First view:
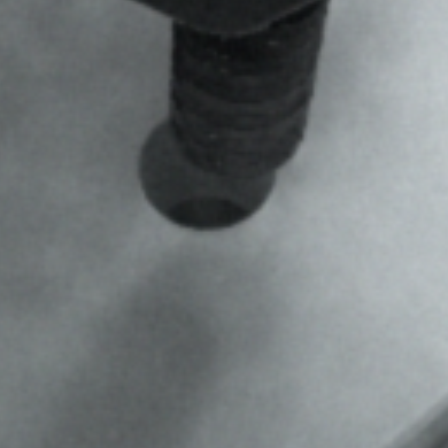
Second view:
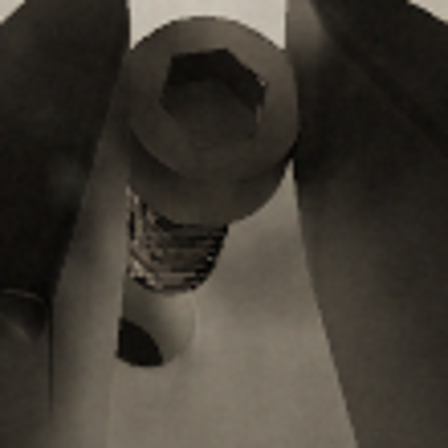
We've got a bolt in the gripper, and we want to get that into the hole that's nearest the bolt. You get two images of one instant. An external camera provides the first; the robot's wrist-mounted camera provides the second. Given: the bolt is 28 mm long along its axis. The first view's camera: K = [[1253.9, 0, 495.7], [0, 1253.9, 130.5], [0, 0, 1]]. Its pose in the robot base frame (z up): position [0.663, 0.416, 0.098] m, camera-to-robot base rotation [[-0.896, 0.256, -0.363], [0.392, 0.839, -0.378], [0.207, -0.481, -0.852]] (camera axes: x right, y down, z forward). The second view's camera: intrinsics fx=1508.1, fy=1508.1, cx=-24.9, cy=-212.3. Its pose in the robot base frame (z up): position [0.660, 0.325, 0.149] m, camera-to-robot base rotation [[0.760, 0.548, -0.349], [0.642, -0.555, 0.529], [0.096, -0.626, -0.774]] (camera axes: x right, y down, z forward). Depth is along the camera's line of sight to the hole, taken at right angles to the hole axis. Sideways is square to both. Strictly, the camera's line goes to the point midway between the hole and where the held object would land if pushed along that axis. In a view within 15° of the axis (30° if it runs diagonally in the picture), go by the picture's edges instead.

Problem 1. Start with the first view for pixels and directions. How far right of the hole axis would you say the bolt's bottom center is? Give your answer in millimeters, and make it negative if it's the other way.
1.8
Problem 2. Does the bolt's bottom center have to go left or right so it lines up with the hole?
Left
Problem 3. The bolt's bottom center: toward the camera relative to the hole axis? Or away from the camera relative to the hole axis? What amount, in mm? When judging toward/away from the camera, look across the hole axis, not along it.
1.6 mm toward
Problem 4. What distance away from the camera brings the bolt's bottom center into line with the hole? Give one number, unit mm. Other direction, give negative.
1.6
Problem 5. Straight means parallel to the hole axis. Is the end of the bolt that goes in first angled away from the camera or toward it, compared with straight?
toward
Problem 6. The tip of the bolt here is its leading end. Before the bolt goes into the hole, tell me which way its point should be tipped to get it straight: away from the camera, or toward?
Away
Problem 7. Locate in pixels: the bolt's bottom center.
(238, 125)
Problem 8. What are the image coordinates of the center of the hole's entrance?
(207, 167)
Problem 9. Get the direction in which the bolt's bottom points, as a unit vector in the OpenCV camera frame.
[-0.22, 0.56, 0.80]
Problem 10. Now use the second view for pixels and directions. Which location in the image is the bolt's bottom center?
(167, 246)
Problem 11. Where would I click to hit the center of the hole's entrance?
(143, 313)
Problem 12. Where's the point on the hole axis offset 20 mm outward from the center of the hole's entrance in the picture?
(191, 219)
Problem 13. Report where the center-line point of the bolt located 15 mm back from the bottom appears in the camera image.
(189, 173)
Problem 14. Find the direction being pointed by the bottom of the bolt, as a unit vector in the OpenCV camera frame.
[-0.01, 0.61, 0.79]
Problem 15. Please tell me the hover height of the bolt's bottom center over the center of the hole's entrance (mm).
8.9
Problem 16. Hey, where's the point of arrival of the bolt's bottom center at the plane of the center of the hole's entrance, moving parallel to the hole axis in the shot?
(147, 286)
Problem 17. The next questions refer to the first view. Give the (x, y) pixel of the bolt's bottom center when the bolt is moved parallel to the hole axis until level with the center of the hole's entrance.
(233, 189)
